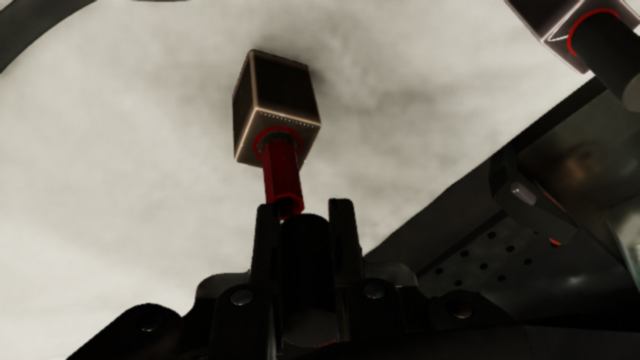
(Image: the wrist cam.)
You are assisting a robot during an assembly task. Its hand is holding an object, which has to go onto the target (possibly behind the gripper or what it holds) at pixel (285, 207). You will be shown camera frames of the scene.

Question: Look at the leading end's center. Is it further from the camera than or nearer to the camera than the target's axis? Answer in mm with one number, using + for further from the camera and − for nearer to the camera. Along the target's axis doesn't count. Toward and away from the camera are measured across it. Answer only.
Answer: -3.0
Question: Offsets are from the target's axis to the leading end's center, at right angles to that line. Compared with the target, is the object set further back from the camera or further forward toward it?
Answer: Further forward
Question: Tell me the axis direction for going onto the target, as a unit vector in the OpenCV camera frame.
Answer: [-0.13, -0.66, 0.74]
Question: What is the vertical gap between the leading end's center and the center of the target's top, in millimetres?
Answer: 15.3 mm
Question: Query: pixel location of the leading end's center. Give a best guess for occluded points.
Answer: [304, 232]
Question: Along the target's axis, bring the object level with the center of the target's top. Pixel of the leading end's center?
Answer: [299, 198]
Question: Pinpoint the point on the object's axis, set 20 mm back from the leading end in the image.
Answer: [308, 284]
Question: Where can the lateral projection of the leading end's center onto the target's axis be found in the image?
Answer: [290, 241]
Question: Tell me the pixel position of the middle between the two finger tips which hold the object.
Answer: [306, 233]
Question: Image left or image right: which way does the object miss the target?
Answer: Image right
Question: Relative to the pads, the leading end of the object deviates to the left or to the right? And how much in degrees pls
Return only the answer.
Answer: left, 2 degrees
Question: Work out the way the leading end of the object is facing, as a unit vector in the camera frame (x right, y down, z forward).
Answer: [-0.07, -0.64, 0.76]
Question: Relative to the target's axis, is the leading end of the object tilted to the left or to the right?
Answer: right
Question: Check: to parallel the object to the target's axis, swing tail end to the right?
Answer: yes
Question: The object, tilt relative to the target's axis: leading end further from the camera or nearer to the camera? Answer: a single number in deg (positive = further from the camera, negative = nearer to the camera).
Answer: +1
